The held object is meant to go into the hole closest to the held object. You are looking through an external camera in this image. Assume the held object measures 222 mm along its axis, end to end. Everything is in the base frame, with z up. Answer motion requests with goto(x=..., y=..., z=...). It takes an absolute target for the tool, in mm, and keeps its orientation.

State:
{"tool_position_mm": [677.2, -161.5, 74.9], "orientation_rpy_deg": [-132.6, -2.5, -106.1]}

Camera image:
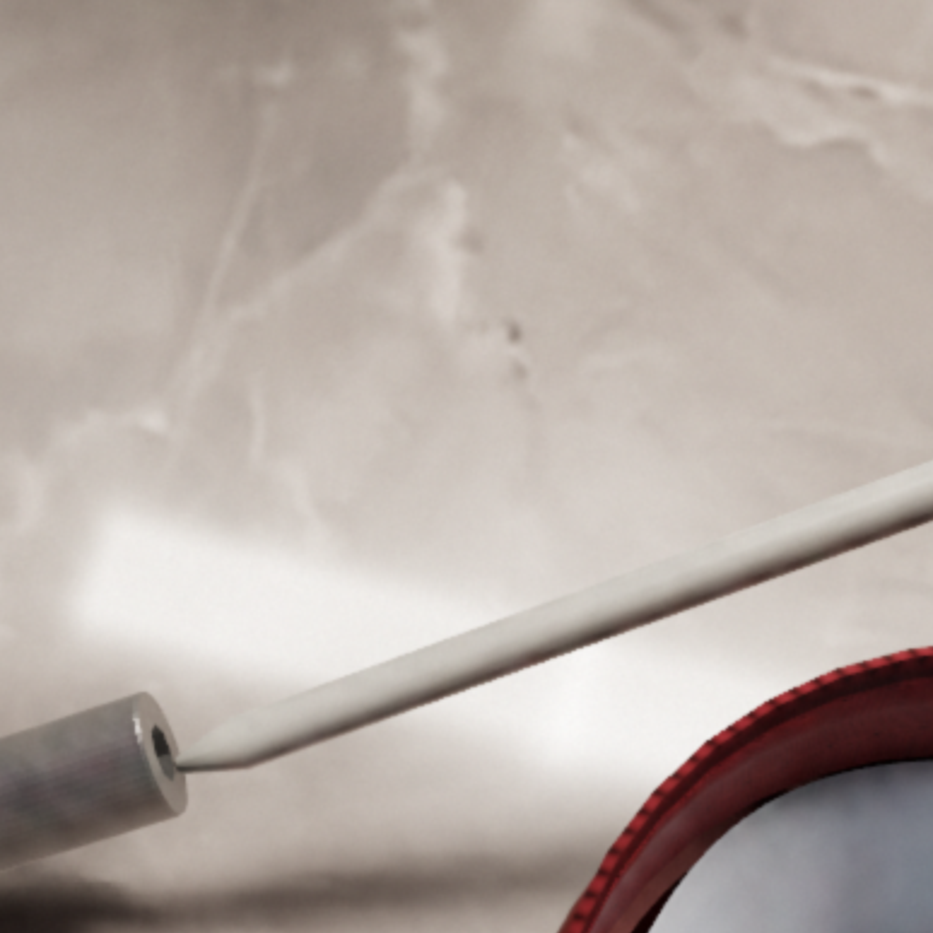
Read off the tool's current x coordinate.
677.2 mm
